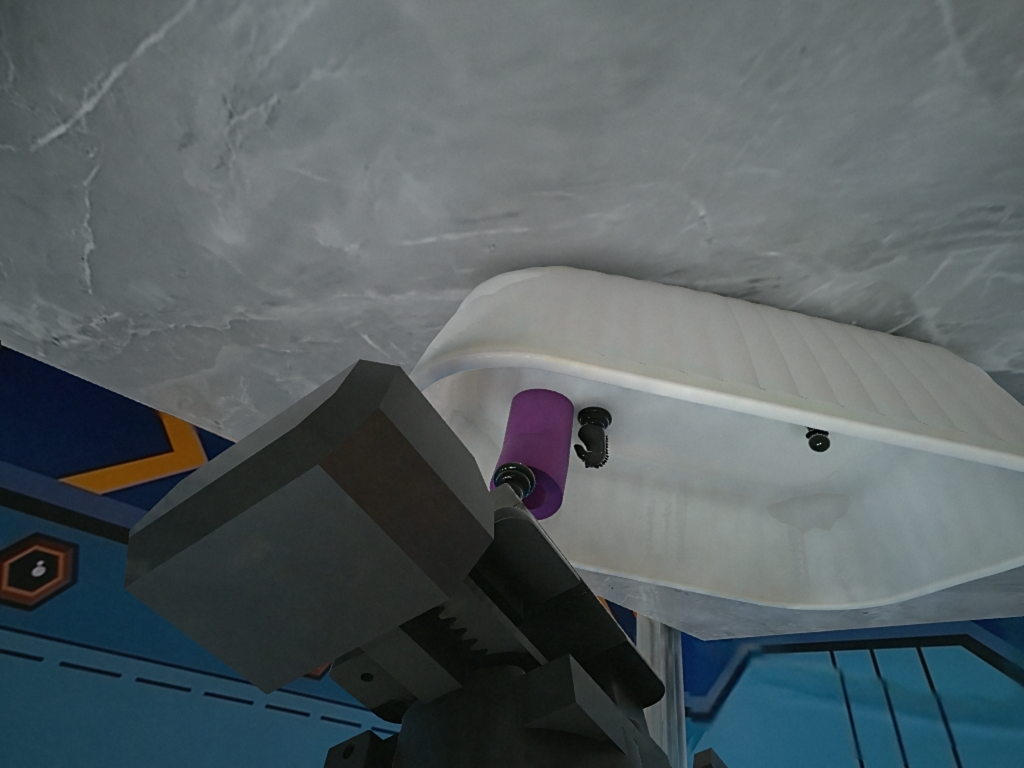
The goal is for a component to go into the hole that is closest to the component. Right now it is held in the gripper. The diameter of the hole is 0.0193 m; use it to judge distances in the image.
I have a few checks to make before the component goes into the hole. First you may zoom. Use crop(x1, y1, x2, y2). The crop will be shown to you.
crop(440, 410, 560, 530)
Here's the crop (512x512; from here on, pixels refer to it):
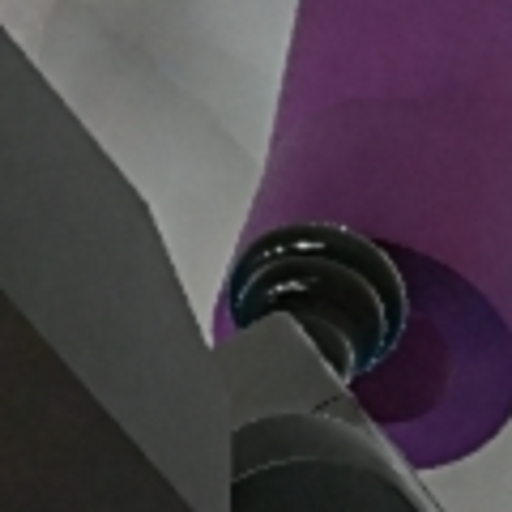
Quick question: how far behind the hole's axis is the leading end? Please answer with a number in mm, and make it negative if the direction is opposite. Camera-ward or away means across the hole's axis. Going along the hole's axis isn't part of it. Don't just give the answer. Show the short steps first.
Leading end at (318, 290), hole at (364, 358)
Gap along the axis ≈ 5.2 mm
Pushed straight in, it lands at (328, 257)
Its miss has a component of 86.1 px toward the viewer
Scale that way ≈ 6.96 px/mm
Offset = 86.1 / 6.96 = 12.4 mm
So: -12.4
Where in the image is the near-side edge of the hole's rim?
(383, 294)
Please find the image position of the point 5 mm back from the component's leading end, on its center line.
(310, 321)
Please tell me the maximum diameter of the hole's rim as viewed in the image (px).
179 px
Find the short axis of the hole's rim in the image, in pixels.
130 px
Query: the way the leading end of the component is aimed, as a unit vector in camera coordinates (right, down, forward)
[0.16, -0.46, 0.87]
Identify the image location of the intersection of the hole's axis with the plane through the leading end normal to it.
(355, 392)
